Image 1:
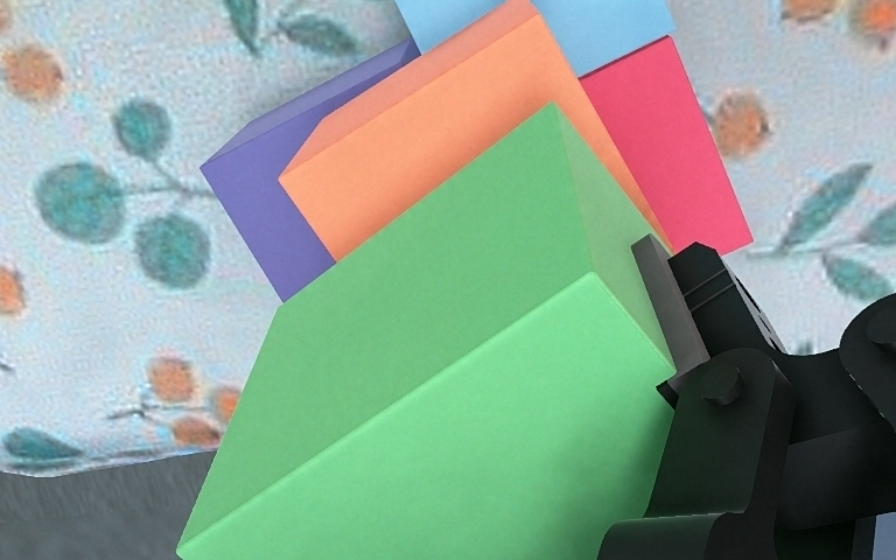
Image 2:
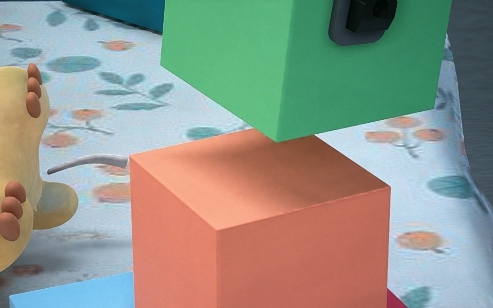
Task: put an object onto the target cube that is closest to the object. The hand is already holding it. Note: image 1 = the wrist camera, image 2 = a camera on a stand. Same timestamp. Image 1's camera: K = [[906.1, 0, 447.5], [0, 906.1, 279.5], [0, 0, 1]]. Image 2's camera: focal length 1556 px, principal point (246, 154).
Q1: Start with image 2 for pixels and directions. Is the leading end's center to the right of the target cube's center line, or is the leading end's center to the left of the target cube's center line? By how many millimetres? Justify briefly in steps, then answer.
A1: Leading end at (295, 87), target cube at (257, 169)
Gap along the axis ≈ 30.0 mm
Pushed straight on, it lands at (294, 163)
Its miss has a component of 37.4 px to the right
Scale that way ≈ 2.76 px/mm
Offset = 37.4 / 2.76 = 13.6 mm
Answer: 13.6 mm right

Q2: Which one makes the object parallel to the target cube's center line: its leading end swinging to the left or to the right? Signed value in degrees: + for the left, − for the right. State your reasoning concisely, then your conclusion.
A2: Leading end at (295, 87)
30 mm back along its center line: (305, 8)
If it were straight, that would be at (296, 7)
The difference has a component of 8.7 px to the right
At about 2.88 px/mm, that's 8.7 / 2.88 = 3.0 mm
Its rear end leans asin(3.0 / 30) = 6° that way, so its leading end points to the left
Answer: -6

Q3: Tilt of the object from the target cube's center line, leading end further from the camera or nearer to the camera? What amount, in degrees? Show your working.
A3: Leading end at (295, 87)
30 mm back along its center line: (305, 8)
If it were straight, that would be at (296, 7)
The difference has a component of 0.5 px nearer to the camera
At about 0.93 px/mm, that's 0.5 / 0.93 = 0.5 mm
Its rear end leans asin(0.5 / 30) = 1° that way, so its leading end points further from the camera
Answer: 1° further

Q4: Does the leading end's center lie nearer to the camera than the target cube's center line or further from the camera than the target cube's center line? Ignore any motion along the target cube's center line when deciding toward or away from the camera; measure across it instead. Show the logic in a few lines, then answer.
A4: Image 2: leading end at (295, 87), target cube at (257, 169)
Image 1: leading end at (514, 331), target cube at (484, 226)
Let g be the gap along the axis, d the offset away from image 2's camera, and s the offset to the right in image 2
s ≈ 13.5 mm
In image 2 it looks 29.4 mm out along the axis: 0.91 g + 0.42 d - 0.01 s = 29.4
In image 1 it looks 5.0 mm across the axis (right is positive): 1.0 d - 0.02 s = 5.0
Solving: g = 30.0 mm, d = 5.3 mm
Answer: Further

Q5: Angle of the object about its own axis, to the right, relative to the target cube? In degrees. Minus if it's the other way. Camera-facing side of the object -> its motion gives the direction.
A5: 7
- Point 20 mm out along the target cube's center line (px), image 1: (486, 255)
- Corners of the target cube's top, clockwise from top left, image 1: (274, 178), (540, 10), (688, 272), (437, 408)
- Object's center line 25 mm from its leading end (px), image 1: (518, 400)
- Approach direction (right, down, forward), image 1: [0.02, -0.37, 0.93]
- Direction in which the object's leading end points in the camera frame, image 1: [0.04, -0.46, 0.89]
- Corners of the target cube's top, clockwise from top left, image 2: (127, 153), (292, 118), (393, 186), (215, 229)
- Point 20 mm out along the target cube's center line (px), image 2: (257, 118)
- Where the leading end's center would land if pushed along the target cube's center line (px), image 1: (508, 279)

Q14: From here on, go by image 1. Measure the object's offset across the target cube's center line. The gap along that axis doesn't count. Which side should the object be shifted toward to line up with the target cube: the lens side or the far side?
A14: the lens side
